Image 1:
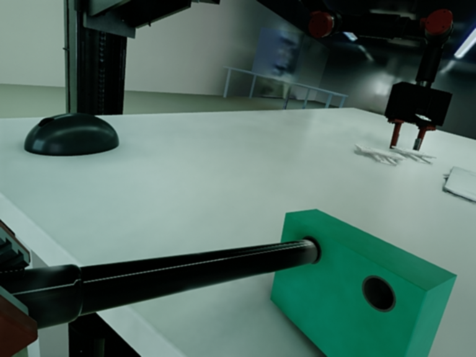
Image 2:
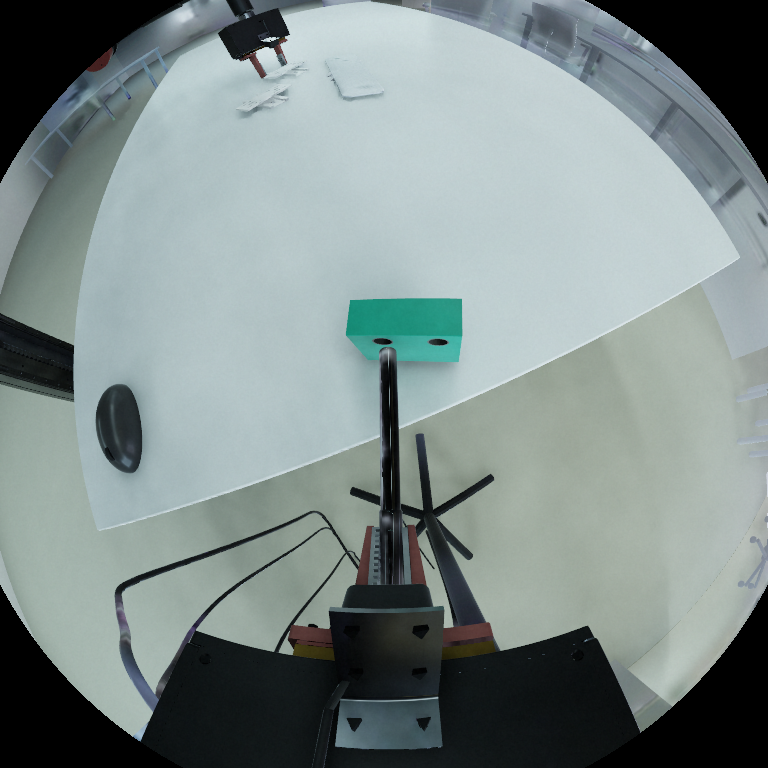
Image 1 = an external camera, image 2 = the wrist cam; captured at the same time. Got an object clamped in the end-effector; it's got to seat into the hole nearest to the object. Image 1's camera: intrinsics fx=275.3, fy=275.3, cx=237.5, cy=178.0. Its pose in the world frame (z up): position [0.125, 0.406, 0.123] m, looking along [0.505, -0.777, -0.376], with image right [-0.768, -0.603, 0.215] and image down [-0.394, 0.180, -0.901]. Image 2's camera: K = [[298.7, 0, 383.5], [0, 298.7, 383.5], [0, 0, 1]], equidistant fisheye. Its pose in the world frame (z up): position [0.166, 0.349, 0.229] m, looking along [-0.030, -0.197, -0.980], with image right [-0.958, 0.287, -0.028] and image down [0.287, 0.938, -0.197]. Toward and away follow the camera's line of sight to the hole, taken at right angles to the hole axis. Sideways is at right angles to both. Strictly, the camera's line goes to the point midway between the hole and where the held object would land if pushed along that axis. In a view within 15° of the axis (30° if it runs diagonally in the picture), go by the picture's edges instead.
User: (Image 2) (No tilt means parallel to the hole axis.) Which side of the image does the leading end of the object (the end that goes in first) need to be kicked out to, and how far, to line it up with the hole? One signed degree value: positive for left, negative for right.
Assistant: -5°

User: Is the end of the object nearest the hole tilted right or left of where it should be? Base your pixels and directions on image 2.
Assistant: left

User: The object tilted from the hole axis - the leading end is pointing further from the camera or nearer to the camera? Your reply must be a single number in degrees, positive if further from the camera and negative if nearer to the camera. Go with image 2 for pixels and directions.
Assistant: 9

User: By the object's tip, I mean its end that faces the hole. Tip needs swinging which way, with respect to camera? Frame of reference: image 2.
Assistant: Toward the camera.

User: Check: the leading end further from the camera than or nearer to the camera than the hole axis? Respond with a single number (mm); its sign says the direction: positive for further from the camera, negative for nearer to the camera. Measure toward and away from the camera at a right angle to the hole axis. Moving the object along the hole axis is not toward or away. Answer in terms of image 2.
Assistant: -3.6

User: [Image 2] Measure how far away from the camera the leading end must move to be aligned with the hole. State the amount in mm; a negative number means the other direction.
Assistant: 3.6
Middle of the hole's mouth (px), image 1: (310, 249)
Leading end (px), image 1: (308, 251)
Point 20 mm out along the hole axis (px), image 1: (279, 257)
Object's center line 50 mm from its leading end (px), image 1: (226, 265)
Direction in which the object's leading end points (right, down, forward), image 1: [0.74, 0.08, 0.66]
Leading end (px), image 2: (387, 349)
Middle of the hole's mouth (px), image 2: (382, 341)
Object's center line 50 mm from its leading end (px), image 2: (389, 428)
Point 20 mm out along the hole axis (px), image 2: (380, 371)
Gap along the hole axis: 6.4 mm
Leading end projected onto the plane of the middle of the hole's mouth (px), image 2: (388, 340)
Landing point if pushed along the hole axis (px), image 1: (318, 249)

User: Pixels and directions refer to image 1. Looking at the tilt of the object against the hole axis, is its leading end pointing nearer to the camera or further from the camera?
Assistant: Further

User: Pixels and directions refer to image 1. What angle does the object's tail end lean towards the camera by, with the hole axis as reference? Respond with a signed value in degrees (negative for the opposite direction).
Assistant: 10
